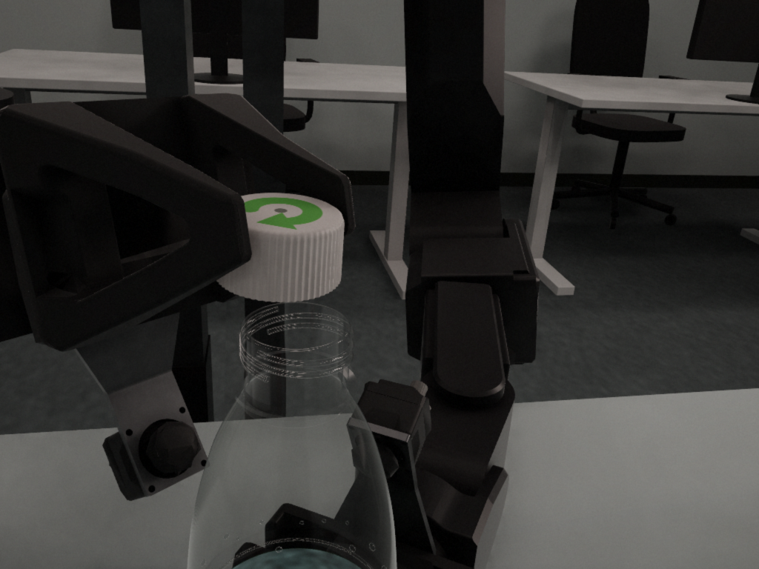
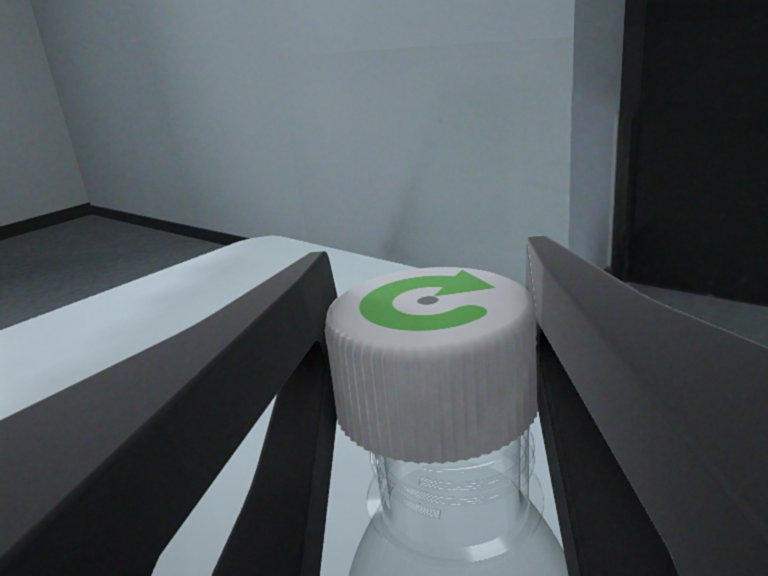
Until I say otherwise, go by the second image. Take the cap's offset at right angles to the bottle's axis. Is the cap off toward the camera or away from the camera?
toward the camera

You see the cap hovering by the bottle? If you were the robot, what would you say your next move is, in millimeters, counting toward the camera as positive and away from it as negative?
-8.7 mm

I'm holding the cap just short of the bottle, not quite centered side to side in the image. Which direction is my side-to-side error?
Leftward.

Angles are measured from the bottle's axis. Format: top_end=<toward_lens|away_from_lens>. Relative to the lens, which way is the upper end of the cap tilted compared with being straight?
top_end=away_from_lens

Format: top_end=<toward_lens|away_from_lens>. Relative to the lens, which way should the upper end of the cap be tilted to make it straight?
top_end=toward_lens

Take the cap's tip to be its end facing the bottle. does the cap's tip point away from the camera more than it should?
no
